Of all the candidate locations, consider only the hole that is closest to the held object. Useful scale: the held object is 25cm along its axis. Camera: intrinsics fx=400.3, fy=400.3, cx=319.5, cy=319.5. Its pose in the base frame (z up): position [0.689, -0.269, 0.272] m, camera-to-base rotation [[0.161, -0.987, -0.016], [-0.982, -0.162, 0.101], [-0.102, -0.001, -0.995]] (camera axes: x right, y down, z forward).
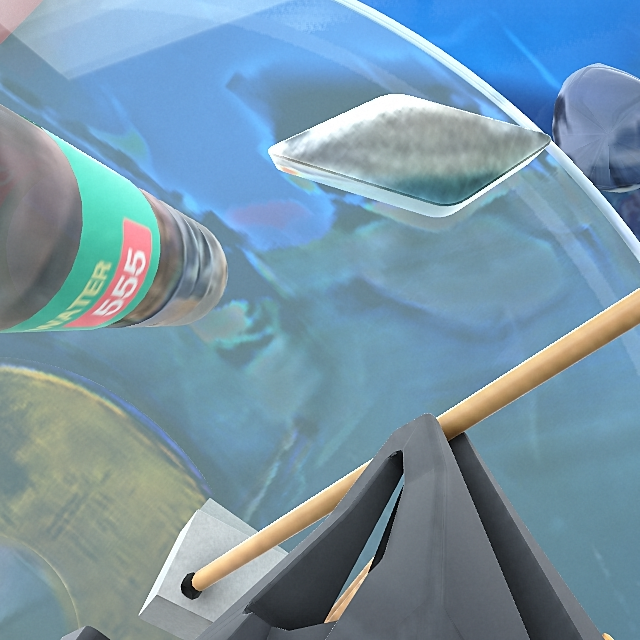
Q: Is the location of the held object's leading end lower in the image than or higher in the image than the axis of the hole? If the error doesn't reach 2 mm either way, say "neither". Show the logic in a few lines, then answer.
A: Leading end at (199, 581), hole at (192, 585)
Gap along the axis ≈ 2.5 mm
Pushed straight in, it lands at (196, 583)
Its miss has a component of 2.7 px up in the image
Scale that way ≈ 2.66 px/mm
Offset = 2.7 / 2.66 = 1.0 mm
So: neither
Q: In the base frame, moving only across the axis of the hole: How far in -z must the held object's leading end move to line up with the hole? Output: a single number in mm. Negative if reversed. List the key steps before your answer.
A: Move right ≈ -1.6 mm, along [-0.28, -0.88, -0.38]
Move down in the image ≈ 1.0 mm, along [-0.54, -0.17, 0.82]
z: -1.6 × -0.38 + 1.0 × 0.82 = 1.4 mm
So: -1.4
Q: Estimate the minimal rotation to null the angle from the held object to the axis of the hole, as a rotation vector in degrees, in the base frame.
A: [-5, 0, 8]
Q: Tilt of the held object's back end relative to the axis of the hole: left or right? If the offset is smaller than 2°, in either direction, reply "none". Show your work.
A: Leading end at (199, 581)
50 mm back along its center line: (268, 538)
If it were straight, that would be at (249, 527)
The difference has a component of 21.2 px right
At about 2.56 px/mm, that's 21.2 / 2.56 = 8.3 mm
Its back end leans asin(8.3 / 50) = 10° that way, so its leading end points left
So: right
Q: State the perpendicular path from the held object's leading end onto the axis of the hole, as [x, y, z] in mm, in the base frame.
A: [-0.1, 1.2, 1.4]
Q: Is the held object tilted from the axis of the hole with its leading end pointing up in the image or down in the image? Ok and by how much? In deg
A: up, 1°
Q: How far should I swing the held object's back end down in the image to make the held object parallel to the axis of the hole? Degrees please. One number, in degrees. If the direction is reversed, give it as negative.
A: -1
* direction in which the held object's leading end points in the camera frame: [-0.65, 0.61, 0.45]
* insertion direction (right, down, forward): [-0.51, 0.71, 0.48]
